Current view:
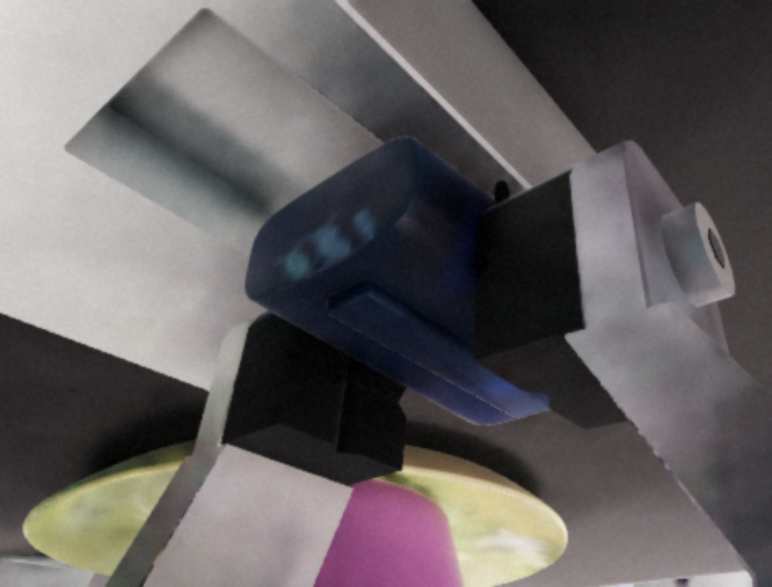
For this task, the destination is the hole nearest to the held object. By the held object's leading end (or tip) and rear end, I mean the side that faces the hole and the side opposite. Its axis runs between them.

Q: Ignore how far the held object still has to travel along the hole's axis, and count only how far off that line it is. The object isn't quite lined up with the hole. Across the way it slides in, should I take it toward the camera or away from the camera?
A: toward
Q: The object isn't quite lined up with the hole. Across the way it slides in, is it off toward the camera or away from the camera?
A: away
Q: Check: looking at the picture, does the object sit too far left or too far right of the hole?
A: Too far right
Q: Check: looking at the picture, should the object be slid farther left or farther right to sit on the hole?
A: Farther left
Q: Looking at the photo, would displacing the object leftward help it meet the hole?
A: Yes
